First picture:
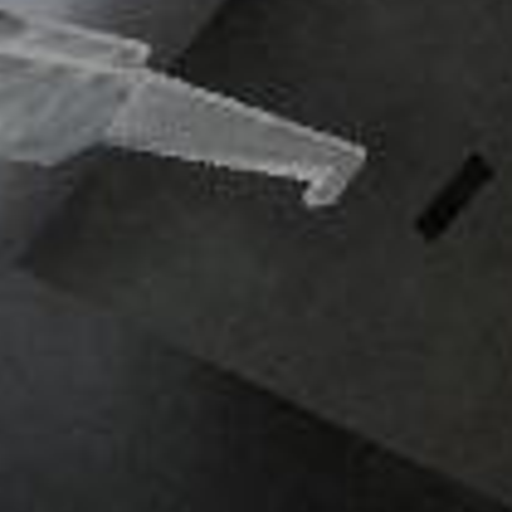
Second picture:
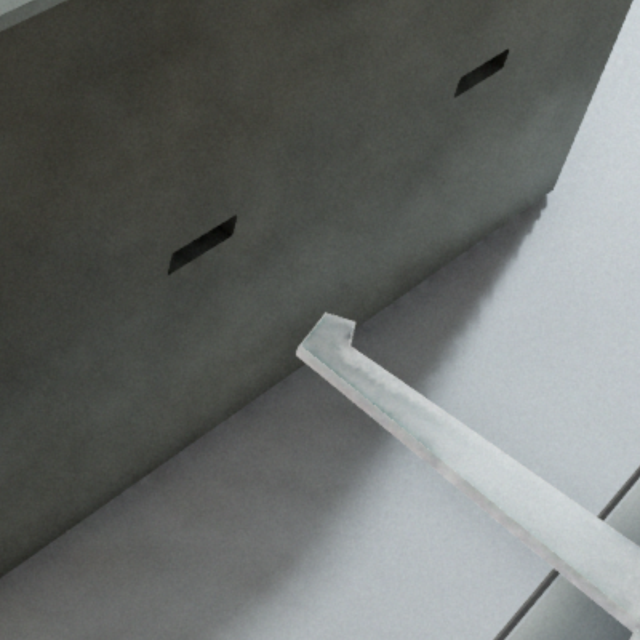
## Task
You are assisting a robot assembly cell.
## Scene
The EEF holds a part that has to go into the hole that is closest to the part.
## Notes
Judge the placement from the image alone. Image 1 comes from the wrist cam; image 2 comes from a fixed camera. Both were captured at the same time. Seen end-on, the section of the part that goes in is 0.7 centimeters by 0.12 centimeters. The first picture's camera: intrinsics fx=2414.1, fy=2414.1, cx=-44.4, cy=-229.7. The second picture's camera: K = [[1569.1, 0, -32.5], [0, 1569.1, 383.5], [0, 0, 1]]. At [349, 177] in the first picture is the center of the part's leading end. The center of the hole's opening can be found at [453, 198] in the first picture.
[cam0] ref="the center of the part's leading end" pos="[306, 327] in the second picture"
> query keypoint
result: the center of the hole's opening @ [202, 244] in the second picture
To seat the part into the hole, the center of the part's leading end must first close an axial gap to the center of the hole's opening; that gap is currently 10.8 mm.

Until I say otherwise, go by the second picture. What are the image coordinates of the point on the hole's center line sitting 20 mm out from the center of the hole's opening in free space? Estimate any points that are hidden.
[389, 377]
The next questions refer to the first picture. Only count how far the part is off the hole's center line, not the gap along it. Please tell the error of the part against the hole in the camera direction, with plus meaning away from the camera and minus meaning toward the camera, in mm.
+3.1 mm
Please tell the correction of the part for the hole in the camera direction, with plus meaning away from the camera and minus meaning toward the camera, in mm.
-3.1 mm
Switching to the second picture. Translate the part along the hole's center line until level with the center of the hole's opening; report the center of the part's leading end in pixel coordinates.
[211, 258]
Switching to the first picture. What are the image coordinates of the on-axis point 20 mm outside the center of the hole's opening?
[315, 172]
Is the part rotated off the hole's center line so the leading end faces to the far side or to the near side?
far side
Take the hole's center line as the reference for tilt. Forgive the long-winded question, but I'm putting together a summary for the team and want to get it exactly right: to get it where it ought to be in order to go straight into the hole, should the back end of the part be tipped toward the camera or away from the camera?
Away
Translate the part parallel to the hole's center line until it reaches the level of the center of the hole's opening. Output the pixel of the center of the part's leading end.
[421, 191]
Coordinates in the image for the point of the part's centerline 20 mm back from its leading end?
[211, 150]
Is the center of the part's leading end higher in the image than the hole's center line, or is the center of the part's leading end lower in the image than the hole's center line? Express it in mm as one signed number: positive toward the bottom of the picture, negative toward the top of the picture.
-0.1
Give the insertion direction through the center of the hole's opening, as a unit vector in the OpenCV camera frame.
[0.68, 0.23, 0.70]
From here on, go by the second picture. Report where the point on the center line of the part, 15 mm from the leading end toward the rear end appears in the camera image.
[451, 429]
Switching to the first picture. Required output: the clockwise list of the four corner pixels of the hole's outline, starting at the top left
[475, 151], [494, 172], [431, 244], [413, 223]
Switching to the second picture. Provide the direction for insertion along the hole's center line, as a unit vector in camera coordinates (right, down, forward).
[-0.66, -0.57, 0.49]
